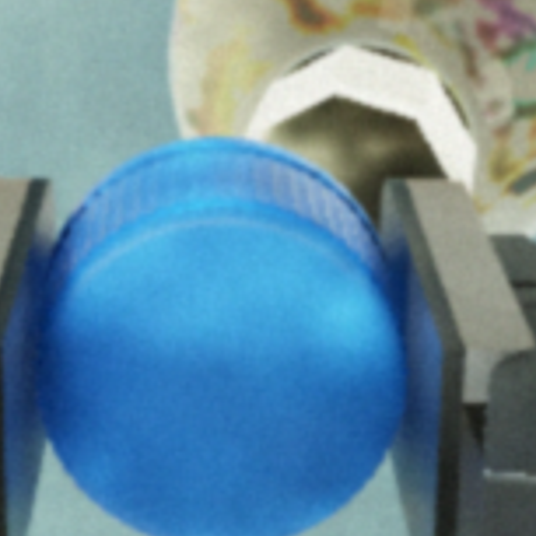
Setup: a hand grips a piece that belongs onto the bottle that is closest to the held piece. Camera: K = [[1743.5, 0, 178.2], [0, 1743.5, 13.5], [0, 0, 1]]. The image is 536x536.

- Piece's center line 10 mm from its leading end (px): (219, 346)
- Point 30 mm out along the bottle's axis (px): (311, 310)
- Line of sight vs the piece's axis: 21°
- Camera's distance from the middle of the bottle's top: 18.2 cm
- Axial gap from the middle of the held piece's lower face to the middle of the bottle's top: 29 mm
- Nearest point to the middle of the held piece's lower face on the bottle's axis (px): (312, 305)
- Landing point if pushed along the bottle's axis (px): (265, 197)
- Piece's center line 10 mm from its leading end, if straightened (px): (196, 348)
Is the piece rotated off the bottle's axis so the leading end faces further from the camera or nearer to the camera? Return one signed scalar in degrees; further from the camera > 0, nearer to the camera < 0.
5
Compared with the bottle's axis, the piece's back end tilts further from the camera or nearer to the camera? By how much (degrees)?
5° nearer
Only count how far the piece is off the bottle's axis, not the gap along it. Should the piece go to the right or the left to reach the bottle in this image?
The right
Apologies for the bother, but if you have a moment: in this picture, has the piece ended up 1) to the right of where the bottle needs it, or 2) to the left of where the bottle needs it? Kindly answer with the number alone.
2
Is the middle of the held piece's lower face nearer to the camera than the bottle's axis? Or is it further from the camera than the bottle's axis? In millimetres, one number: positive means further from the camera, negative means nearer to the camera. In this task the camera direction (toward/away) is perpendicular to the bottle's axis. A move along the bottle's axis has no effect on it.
3
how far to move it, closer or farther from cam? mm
closer, 3 mm
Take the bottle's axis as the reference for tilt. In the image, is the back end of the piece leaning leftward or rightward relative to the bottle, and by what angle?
Rightward, 10°
